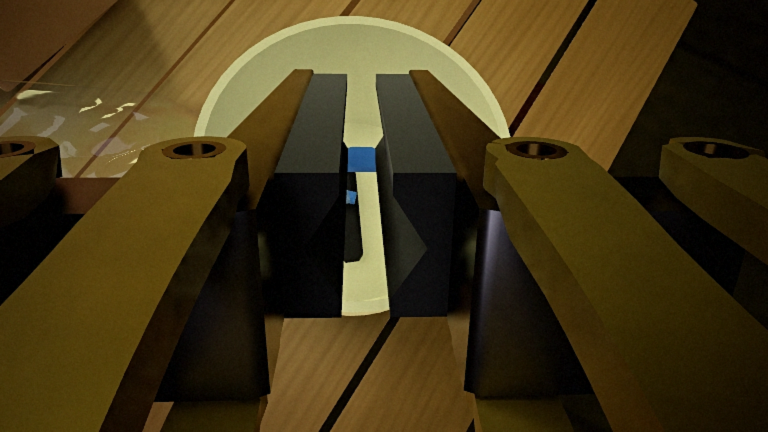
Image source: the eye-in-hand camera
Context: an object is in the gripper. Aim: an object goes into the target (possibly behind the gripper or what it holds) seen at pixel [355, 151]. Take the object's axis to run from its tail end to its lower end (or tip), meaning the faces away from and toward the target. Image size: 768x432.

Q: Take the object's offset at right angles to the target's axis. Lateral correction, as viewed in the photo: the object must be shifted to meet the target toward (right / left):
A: Left
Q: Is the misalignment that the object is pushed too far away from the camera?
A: No
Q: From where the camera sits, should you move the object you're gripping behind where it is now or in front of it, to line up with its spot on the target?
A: Behind
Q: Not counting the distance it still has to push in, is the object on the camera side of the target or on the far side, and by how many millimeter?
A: On the camera side, 16.5 mm.
